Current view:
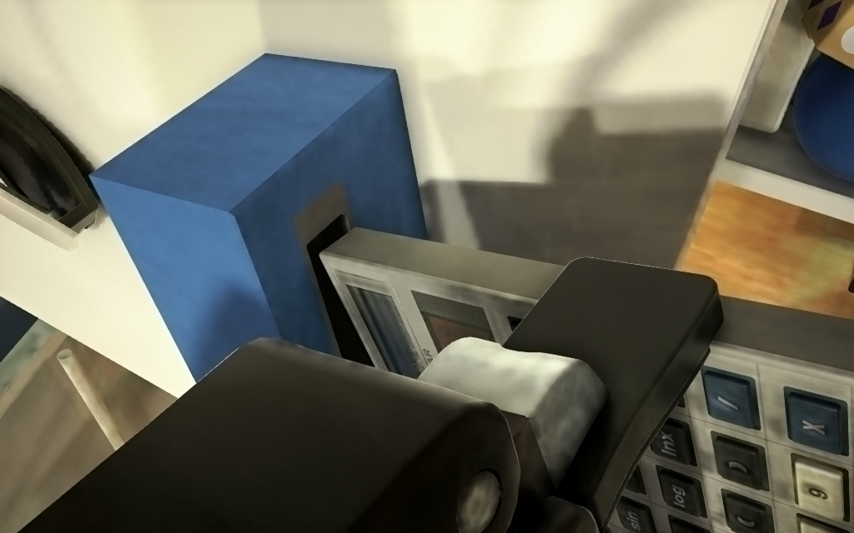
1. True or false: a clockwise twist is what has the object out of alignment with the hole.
False
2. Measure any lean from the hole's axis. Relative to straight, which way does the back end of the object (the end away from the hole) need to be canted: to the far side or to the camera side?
Far side
